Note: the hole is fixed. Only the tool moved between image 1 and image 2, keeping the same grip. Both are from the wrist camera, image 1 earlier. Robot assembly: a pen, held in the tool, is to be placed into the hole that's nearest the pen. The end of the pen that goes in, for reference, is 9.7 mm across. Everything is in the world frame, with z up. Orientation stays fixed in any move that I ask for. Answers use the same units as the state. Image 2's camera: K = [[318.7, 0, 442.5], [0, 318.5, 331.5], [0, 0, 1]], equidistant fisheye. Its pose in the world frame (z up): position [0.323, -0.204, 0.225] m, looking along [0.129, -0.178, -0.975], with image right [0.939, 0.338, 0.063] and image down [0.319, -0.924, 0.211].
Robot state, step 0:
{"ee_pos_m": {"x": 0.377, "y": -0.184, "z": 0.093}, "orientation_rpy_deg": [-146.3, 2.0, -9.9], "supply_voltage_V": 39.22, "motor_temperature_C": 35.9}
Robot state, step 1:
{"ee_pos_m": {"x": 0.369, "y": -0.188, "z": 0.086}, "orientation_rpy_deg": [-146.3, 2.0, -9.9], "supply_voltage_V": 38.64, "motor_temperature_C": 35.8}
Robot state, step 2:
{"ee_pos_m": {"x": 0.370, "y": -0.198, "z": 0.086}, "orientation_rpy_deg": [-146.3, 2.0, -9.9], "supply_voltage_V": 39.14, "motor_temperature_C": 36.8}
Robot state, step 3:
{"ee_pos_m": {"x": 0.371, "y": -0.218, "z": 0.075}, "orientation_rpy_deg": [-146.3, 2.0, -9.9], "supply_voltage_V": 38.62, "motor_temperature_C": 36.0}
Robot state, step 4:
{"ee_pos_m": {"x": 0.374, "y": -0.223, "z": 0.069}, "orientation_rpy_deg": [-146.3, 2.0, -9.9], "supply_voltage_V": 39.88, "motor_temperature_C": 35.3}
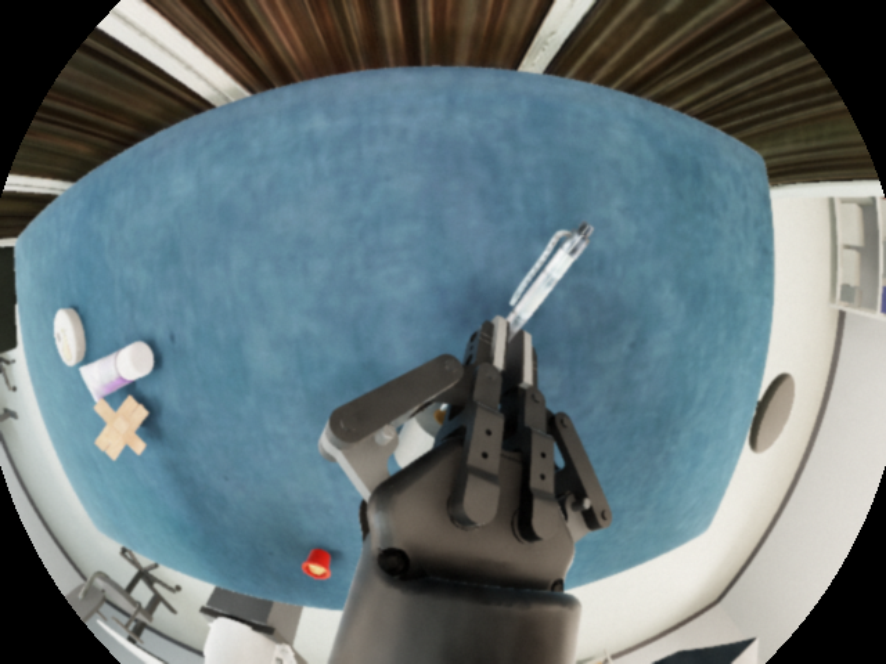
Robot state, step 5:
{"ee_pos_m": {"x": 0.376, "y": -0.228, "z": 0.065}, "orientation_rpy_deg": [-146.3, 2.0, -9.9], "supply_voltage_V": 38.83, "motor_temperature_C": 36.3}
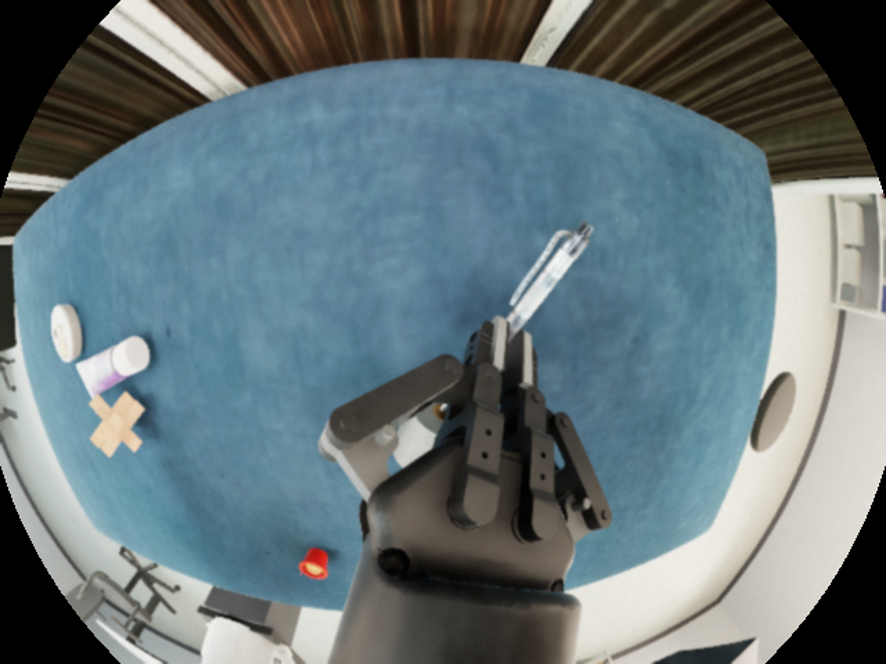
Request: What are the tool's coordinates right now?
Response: {"x": 0.376, "y": -0.228, "z": 0.065}
